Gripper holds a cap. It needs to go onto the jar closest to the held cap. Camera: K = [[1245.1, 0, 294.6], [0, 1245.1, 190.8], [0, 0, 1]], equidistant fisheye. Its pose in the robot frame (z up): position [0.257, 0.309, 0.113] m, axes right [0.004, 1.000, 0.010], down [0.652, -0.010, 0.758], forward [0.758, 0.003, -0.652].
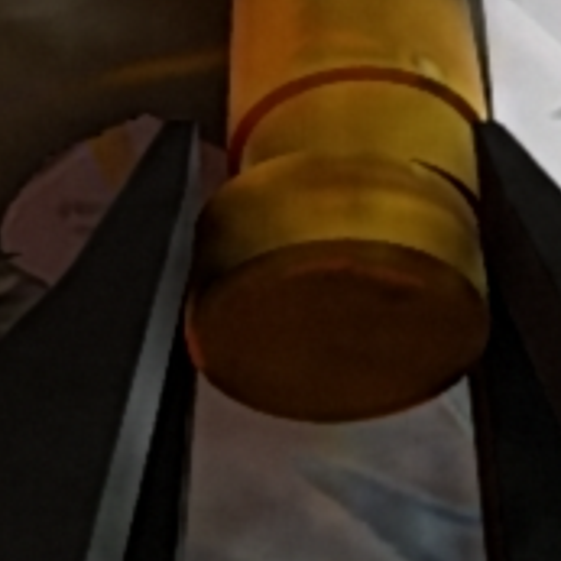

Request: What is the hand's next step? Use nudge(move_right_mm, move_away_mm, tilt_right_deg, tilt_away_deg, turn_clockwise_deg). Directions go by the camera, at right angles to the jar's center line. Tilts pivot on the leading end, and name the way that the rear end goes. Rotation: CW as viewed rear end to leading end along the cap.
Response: nudge(3.0, -0.5, -1, 4, 0)
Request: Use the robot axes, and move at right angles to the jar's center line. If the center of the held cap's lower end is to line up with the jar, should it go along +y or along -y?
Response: +y
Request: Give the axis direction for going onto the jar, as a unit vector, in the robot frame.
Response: [0.00, 0.00, -1.00]
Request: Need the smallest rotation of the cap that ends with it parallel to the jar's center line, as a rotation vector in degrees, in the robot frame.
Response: [0, 4, 0]
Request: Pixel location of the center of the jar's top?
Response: x=364, y=238
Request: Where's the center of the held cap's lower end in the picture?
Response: x=334, y=252
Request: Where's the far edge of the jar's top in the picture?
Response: x=366, y=310
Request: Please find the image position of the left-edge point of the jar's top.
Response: x=239, y=244
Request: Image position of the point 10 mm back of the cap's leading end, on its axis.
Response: x=338, y=333
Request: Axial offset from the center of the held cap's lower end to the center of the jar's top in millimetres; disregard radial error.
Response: 1.2 mm
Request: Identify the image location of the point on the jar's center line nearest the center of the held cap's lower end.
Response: x=364, y=248
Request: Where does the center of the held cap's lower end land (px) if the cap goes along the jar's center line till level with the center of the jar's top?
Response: x=334, y=243
